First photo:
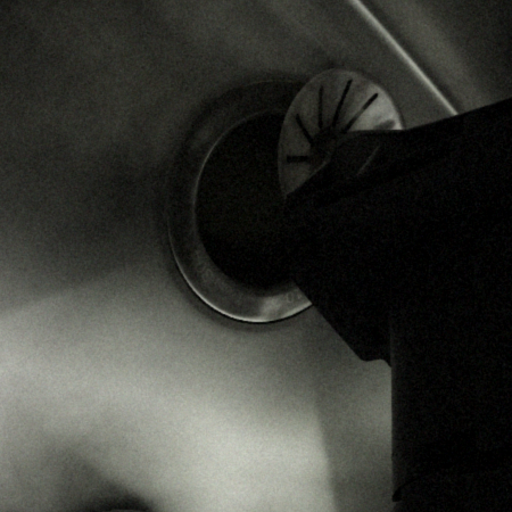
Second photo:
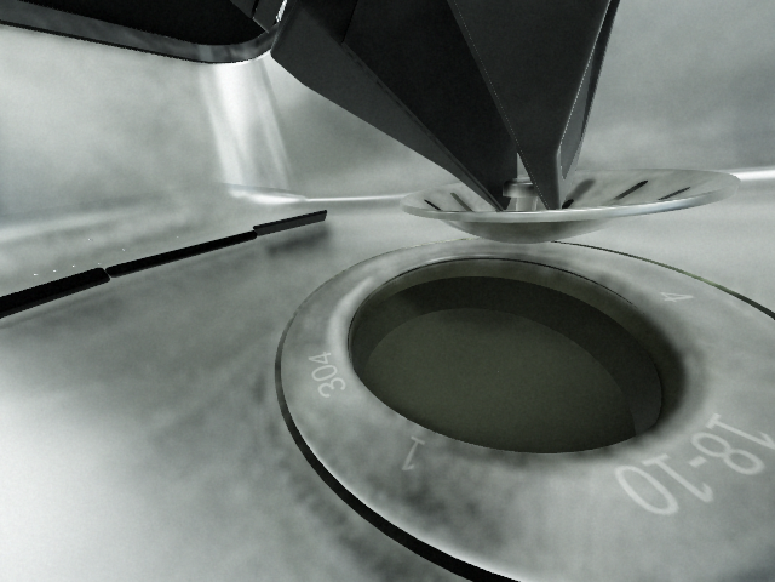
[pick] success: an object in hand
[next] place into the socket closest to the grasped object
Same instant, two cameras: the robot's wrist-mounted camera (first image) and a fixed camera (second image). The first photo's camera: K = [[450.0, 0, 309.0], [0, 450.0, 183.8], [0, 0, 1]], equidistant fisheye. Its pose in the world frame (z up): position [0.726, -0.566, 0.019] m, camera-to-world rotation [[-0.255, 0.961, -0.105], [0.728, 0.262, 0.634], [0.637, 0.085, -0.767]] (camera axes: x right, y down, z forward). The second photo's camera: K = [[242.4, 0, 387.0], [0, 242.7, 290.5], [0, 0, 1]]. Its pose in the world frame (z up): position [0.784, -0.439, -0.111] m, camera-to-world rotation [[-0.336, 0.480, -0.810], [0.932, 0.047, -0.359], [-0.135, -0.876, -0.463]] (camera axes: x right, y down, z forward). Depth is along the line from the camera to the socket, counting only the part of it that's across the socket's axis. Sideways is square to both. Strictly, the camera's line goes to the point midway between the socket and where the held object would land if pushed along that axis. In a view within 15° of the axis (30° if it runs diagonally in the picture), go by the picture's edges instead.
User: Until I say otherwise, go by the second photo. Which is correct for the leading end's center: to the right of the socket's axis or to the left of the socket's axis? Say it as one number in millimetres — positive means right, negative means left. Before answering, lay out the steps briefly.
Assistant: Leading end at x=520, y=235, socket at x=479, y=293
Gap along the axis ≈ 9.0 mm
Pushed straight in, it lands at x=517, y=259
Its miss has a component of 34.9 px right
Scale that way ≈ 3.27 px/mm
Offset = 34.9 / 3.27 = 10.7 mm
Answer: 10.7
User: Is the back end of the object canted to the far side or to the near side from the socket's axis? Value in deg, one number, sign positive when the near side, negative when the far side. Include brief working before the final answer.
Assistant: Leading end at x=520, y=235
10 mm back along its center line: x=524, y=206
If it were straight, that would be at x=523, y=206
The difference has a component of 0.1 px to the far side
At about 0.61 px/mm, that's 0.1 / 0.61 = 0.2 mm
Its back end leans asin(0.2 / 10) = 1° that way, so its leading end points to the near side
Answer: -1
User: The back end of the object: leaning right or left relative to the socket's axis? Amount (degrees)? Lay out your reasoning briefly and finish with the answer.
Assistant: Leading end at x=520, y=235
10 mm back along its center line: x=524, y=206
If it were straight, that would be at x=523, y=206
The difference has a component of 0.3 px right
At about 3.38 px/mm, that's 0.3 / 3.38 = 0.1 mm
Its back end leans asin(0.1 / 10) = 1° that way, so its leading end points left
Answer: right, 1 degree
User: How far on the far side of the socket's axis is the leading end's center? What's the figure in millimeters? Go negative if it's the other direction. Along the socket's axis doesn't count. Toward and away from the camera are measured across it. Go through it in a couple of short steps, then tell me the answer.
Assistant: The second photo: leading end at x=520, y=235, socket at x=479, y=293
The first photo: leading end at x=329, y=156, socket at x=283, y=204
Let g be the gap along the axis, d the offset away from the second photo's camera, and s the offset to the right in the second photo
s ≈ 10.7 mm
In the second photo it looks 21.5 mm out along the axis: 0.87 g + 0.49 d - 0.04 s = 21.5
In the first photo it looks -26.8 mm across the axis (down is positive): -0.99 d + 0.15 s = -26.8
Solving: g = 9.0 mm, d = 28.7 mm
Answer: 28.7
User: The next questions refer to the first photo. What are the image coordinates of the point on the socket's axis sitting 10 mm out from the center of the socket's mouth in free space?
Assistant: x=296, y=207
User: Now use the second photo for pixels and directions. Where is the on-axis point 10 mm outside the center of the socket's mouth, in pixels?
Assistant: x=480, y=262
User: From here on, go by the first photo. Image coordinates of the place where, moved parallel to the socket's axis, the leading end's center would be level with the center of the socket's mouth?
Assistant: x=317, y=156
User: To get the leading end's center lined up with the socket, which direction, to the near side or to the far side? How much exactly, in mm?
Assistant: near side, 17.4 mm
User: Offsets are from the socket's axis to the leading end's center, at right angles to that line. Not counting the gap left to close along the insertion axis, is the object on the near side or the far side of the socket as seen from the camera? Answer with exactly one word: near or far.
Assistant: far
